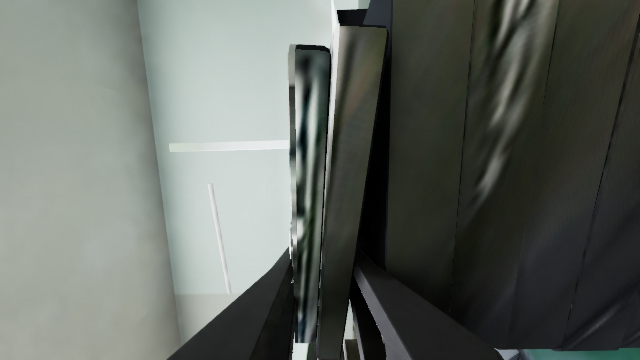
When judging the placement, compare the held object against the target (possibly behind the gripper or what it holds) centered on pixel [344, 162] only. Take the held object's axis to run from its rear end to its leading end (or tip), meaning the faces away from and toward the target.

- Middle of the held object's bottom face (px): x=332, y=164
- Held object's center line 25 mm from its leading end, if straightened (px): x=307, y=165
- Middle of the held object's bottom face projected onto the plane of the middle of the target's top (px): x=345, y=164
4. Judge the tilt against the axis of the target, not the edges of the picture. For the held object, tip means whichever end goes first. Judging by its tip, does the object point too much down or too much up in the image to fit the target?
down
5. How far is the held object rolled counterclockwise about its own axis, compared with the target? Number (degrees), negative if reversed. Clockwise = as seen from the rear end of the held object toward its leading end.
-15
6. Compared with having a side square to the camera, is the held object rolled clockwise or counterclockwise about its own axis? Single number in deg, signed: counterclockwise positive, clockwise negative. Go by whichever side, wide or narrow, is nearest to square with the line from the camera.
-18
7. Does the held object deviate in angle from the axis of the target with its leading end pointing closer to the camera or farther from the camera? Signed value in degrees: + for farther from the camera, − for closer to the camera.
2
